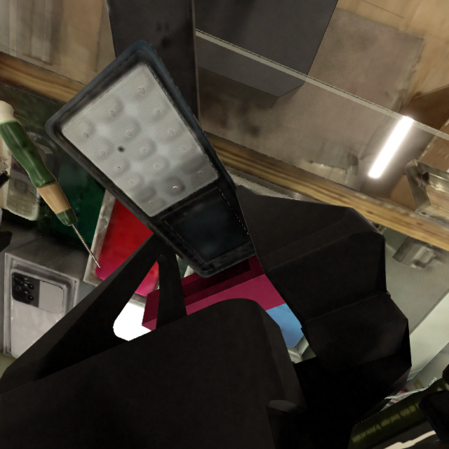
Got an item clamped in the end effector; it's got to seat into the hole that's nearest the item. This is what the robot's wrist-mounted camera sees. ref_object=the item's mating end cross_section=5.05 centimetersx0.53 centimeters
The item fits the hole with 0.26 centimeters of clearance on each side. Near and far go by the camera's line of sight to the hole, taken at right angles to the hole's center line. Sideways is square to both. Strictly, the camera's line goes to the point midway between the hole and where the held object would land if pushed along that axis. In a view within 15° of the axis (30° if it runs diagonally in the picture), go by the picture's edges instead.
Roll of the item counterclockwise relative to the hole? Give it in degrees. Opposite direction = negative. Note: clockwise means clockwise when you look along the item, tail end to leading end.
+1.3

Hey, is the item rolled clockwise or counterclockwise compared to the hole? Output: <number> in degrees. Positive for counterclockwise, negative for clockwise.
+1.3

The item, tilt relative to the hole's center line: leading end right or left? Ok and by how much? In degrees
Right, 1.1°
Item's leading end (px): (235, 261)
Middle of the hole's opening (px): (211, 279)
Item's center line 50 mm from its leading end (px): (192, 209)
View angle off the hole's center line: 44.8°
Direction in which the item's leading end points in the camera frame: [0.48, 0.64, 0.60]
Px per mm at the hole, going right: 1.5
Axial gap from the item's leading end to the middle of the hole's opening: 0.6 mm
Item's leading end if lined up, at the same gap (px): (210, 279)
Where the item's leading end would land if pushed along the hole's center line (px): (236, 262)
